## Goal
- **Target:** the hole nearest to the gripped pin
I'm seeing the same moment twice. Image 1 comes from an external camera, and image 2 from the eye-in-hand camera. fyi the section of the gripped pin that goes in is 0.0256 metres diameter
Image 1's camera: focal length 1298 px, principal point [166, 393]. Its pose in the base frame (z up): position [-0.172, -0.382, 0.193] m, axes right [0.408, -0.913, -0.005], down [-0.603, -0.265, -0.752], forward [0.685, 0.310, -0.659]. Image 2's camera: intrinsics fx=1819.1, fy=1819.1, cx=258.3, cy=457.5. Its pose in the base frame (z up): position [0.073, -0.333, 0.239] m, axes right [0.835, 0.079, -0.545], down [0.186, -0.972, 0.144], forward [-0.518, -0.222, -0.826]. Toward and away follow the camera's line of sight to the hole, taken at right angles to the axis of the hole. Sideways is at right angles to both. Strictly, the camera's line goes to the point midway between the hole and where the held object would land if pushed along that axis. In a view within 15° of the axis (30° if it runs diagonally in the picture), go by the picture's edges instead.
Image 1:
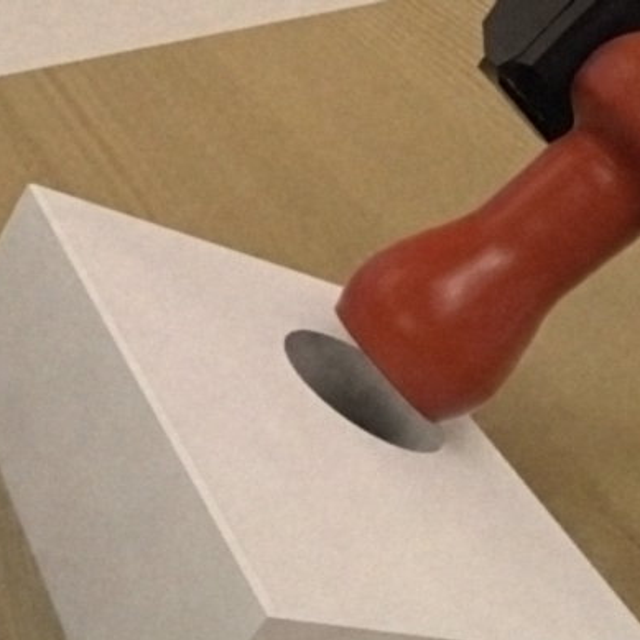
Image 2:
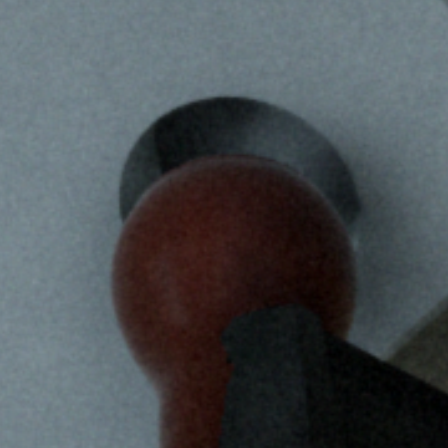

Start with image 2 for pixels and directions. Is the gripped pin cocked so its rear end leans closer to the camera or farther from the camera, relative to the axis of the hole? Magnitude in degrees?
8° farther
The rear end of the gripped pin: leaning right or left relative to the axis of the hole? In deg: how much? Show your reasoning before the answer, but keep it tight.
Leading end at [230, 231]
10 mm back along its center line: [235, 296]
If it were straight, that would be at [210, 276]
The difference has a component of 30.6 px right
At about 9.8 px/mm, that's 30.6 / 9.8 = 3.1 mm
Its rear end leans asin(3.1 / 10) = 18° that way, so its leading end points left
Final answer: 18° right
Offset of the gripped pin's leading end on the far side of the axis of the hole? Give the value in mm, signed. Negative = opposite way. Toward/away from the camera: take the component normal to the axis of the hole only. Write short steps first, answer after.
Image 2: leading end at [230, 231], hole at [238, 212]
Image 1: leading end at [383, 366], hole at [365, 389]
Let g be the gap along the axis, d the offset away from image 2's camera, and s the offset to the right in image 2
s ≈ 0.0 mm
In image 2 it looks 2.2 mm out along the axis: 0.49 g + 0.87 d = 2.2
In image 1 it looks 4.0 mm out along the axis: 0.94 g - 0.14 d + 0.31 s = 4.0
Solving: g = 4.3 mm, d = 0.1 mm
Final answer: 0.1
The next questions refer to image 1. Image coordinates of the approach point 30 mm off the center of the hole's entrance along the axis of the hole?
[493, 214]
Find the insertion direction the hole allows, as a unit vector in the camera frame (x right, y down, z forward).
[-0.49, 0.76, 0.42]
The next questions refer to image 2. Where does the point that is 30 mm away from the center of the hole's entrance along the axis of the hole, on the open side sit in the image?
[177, 354]
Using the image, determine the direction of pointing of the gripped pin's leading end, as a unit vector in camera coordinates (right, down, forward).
[-0.06, -0.75, 0.66]
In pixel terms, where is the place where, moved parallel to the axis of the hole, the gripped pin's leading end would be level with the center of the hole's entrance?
[238, 213]
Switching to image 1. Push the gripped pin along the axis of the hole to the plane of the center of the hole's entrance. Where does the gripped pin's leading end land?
[365, 390]
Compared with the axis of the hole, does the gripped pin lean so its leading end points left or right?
left
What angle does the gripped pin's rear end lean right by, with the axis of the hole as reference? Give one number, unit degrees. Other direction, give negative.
14
